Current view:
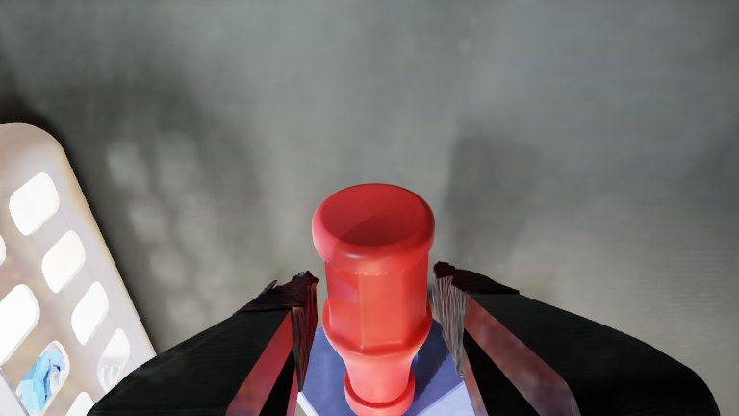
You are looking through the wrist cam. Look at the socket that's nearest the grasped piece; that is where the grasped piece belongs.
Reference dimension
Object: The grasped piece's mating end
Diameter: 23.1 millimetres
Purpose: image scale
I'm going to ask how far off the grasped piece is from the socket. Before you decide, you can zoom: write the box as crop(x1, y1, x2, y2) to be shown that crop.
crop(230, 146, 500, 416)
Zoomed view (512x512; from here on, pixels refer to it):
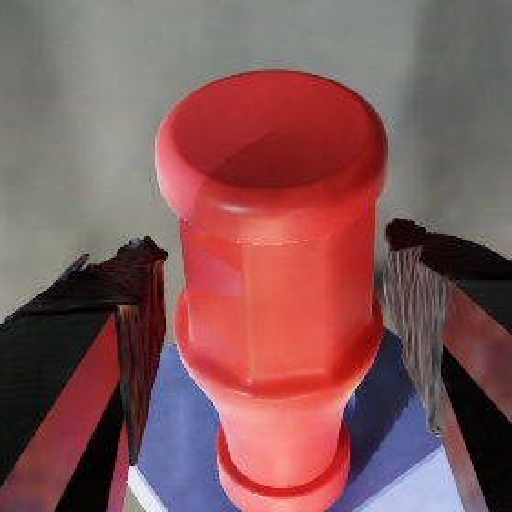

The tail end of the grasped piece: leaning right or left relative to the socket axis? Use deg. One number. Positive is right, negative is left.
+12

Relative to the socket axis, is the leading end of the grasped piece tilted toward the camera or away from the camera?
away

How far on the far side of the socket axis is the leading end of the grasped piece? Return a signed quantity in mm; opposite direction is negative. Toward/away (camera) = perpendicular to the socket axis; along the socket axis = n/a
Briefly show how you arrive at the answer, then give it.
Leading end at (283, 468), socket at (286, 413)
Gap along the axis ≈ 4.6 mm
Pushed straight in, it lands at (290, 486)
Its miss has a component of 69.2 px toward the camera
Scale that way ≈ 3.78 px/mm
Offset = 69.2 / 3.78 = 18.3 mm
Final answer: -18.3

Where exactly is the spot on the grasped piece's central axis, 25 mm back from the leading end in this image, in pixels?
(280, 375)

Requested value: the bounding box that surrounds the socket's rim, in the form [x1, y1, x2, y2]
[218, 363, 355, 469]

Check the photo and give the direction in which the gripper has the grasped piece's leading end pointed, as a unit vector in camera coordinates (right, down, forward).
[0.03, 0.81, 0.59]
